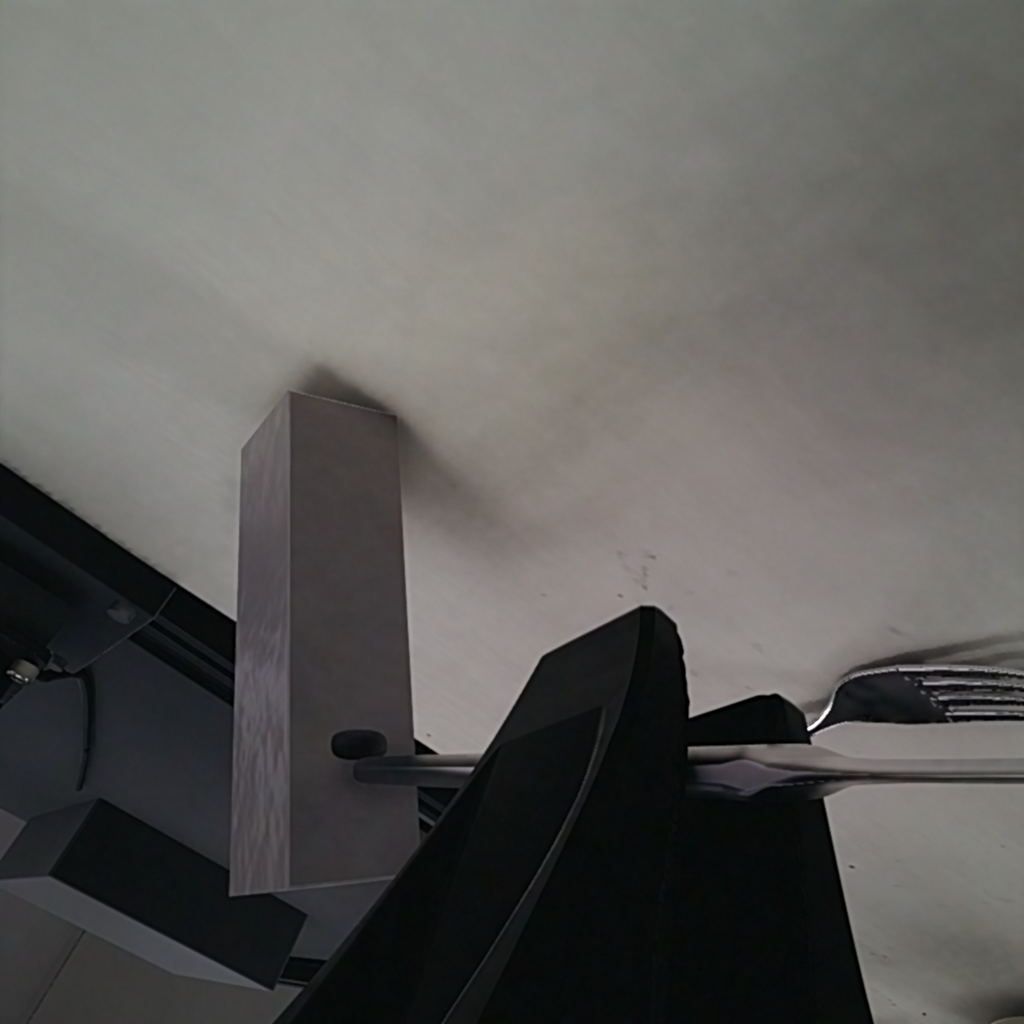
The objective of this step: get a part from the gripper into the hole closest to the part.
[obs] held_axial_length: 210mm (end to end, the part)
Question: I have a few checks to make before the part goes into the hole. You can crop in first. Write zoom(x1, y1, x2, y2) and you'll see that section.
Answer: zoom(270, 650, 490, 870)
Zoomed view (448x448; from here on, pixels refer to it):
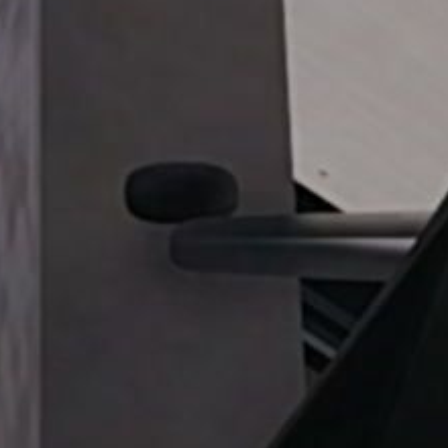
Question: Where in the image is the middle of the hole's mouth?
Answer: (182, 192)
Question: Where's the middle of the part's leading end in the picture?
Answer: (210, 244)
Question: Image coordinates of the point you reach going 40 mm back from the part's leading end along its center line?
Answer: (383, 242)
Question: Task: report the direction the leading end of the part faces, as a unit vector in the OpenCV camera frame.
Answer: [-0.47, 0.26, 0.84]
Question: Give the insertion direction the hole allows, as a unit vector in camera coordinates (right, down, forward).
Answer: [-0.57, 0.37, 0.73]
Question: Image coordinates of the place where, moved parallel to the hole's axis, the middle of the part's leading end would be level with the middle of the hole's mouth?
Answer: (192, 250)
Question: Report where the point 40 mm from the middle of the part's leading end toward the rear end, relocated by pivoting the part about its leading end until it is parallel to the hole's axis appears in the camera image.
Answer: (437, 168)
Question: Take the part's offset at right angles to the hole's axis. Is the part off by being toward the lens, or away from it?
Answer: Toward the lens, 0.8 mm.
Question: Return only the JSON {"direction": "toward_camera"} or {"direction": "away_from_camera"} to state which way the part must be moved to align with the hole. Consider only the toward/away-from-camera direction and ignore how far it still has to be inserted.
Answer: {"direction": "away_from_camera"}
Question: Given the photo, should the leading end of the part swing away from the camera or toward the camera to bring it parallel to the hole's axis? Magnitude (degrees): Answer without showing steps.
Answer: toward, 9°
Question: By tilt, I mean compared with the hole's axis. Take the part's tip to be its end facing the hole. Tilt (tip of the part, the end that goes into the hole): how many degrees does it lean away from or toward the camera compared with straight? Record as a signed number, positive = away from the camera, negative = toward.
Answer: 9°
